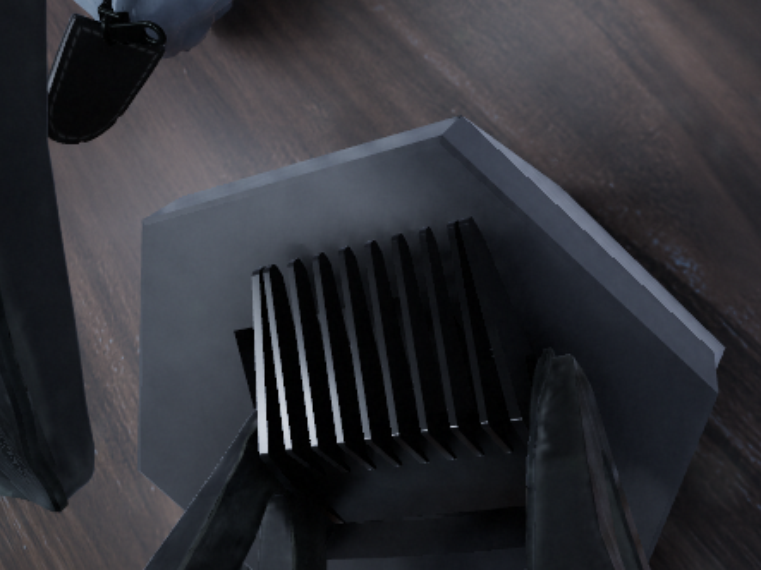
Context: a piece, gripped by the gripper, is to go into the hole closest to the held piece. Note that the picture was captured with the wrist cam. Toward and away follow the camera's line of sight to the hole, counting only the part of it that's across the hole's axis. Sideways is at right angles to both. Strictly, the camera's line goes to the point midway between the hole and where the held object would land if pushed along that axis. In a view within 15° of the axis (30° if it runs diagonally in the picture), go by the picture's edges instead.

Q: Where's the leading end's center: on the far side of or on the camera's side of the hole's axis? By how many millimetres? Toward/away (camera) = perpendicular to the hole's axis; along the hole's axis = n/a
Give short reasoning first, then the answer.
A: Leading end at [413, 373], hole at [382, 439]
Gap along the axis ≈ 5.5 mm
Pushed straight in, it lands at [422, 358]
Its miss has a component of 90.2 px towards the camera
Scale that way ≈ 4.2 px/mm
Offset = 90.2 / 4.2 = 21.5 mm
Final answer: 21.5 mm to the camera's side
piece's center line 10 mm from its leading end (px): [397, 405]
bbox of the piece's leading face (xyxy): [264, 214, 582, 500]
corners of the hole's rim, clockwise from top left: [213, 335], [464, 283], [556, 546], [318, 562]
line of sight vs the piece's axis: 36°
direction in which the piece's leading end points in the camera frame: [0.27, -0.37, 0.89]
